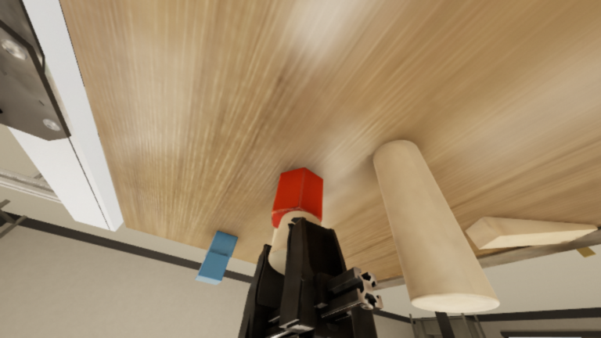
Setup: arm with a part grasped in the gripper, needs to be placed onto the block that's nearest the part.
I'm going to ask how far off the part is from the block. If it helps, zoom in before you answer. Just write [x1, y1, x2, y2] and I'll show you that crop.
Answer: [250, 170, 360, 280]
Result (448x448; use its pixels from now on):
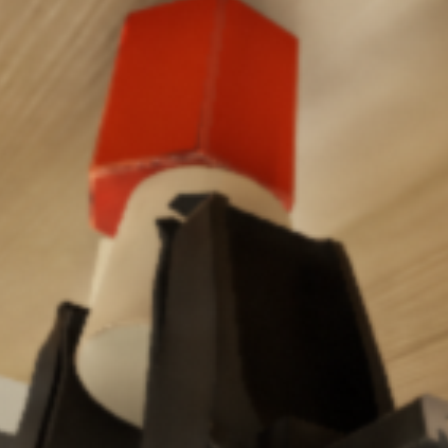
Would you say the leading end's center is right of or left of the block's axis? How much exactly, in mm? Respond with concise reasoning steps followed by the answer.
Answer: Leading end at (209, 225), block at (186, 217)
Gap along the axis ≈ 5.8 mm
Pushed straight on, it lands at (212, 195)
Its miss has a component of 23.8 px right
Scale that way ≈ 5.51 px/mm
Offset = 23.8 / 5.51 = 4.3 mm
Final answer: Right, 4.3 mm
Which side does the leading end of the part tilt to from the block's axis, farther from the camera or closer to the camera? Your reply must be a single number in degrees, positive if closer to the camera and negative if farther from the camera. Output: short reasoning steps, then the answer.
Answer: If it were straight, the part would be seen about 62° from end-on
It's seen about 51° from end-on
Its back end leans 62 - 51 = 11° closer to the camera, so its leading end points farther from the camera
Final answer: -11
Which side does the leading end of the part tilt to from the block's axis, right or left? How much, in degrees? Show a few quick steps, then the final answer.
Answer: Leading end at (209, 225)
10 mm back along its center line: (198, 274)
If it were straight, that would be at (203, 281)
The difference has a component of 5.8 px left
At about 6.16 px/mm, that's 5.8 / 6.16 = 0.9 mm
Its back end leans asin(0.9 / 10) = 5° that way, so its leading end points right
Final answer: Right, 5 degrees
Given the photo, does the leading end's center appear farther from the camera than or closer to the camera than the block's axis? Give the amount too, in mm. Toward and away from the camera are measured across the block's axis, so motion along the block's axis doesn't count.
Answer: Closer, 9.1 mm
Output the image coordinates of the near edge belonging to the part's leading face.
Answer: (219, 166)
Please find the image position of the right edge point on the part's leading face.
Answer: (294, 243)
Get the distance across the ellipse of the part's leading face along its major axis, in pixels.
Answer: 171 px
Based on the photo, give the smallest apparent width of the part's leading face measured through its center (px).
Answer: 112 px
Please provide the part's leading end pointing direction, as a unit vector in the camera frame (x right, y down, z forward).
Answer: [0.18, -0.54, 0.82]
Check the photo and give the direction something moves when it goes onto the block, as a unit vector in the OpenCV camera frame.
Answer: [0.10, -0.71, 0.70]
